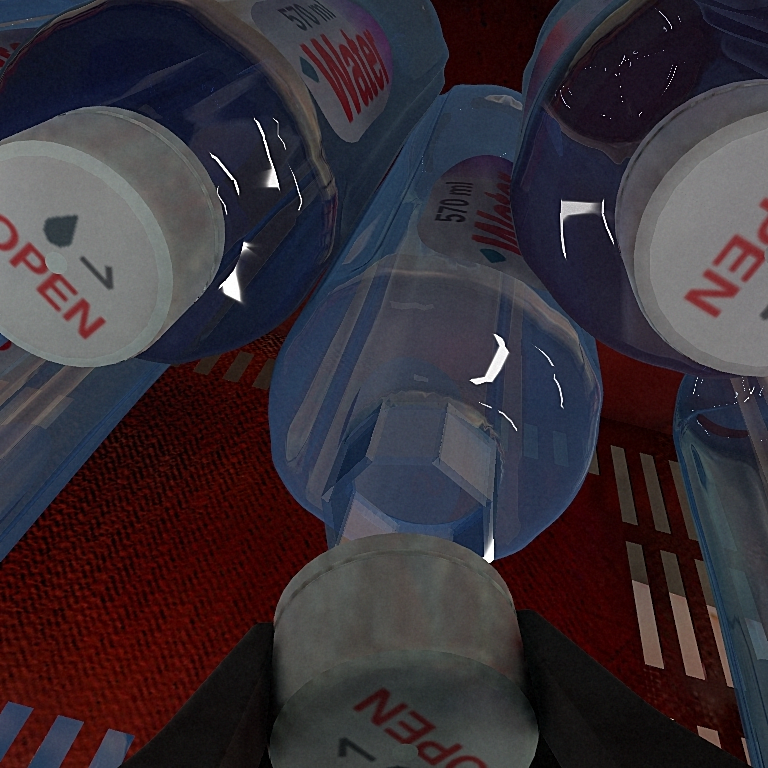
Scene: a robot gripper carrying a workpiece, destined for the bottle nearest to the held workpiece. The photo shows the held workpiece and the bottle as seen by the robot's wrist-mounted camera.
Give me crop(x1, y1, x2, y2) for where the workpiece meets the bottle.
crop(240, 348, 660, 768)
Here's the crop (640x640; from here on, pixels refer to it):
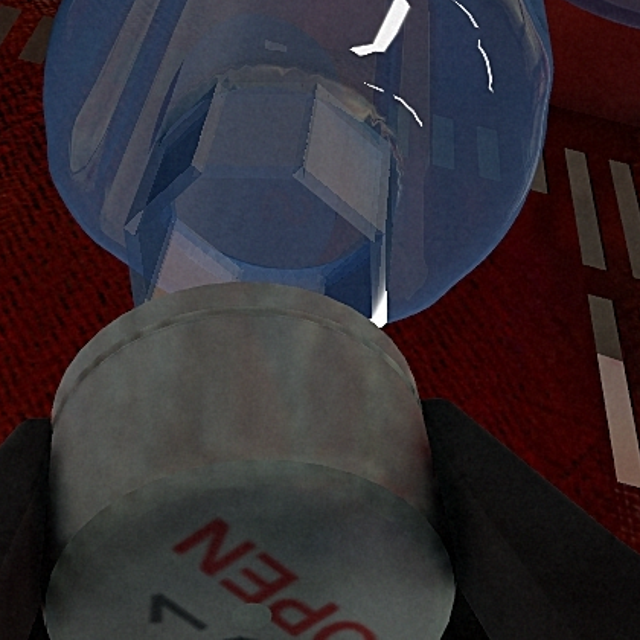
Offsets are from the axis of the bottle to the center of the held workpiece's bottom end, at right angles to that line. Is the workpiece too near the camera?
No
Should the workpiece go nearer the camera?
Yes
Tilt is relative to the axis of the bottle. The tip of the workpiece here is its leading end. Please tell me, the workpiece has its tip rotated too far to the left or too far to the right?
Too far to the left.
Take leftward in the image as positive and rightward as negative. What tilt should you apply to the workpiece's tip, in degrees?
-12°
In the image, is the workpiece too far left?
No
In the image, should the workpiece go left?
Yes
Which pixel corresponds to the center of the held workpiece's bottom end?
(235, 423)
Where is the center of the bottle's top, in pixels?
(255, 274)
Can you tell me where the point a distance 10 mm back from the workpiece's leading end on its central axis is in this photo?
(243, 514)
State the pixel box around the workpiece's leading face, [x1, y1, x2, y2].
[52, 278, 418, 550]
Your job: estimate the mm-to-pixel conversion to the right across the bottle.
10.4
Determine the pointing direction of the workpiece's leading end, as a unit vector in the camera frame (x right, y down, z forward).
[-0.05, -0.48, 0.88]
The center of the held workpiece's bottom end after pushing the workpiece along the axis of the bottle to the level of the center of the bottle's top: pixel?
(257, 314)
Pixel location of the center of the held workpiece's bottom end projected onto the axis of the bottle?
(232, 381)
